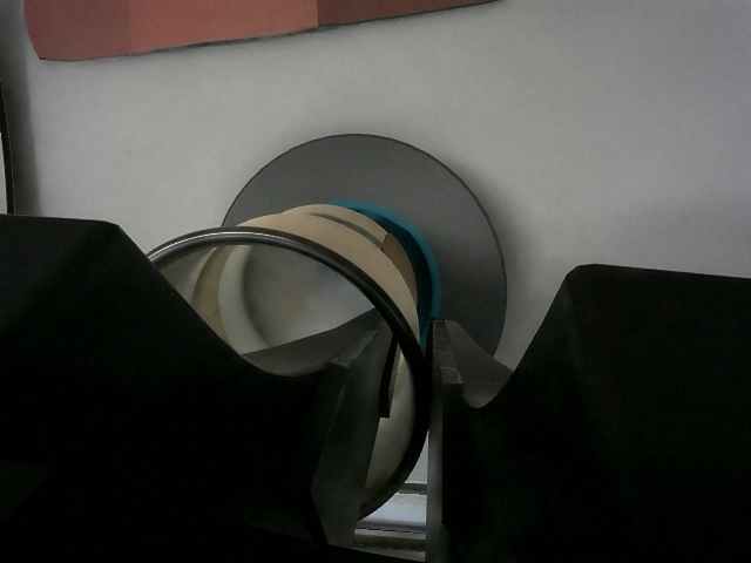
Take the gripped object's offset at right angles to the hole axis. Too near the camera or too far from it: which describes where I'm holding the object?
Too far from it.

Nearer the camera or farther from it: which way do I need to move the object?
Nearer the camera.

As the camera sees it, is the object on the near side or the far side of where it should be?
the far side

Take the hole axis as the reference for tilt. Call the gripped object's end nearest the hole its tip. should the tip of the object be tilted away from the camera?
no

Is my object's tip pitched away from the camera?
Yes.

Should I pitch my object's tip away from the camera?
No.

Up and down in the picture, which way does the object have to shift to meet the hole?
Down

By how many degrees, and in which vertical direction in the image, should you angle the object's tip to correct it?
15° down

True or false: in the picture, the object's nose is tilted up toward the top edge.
True
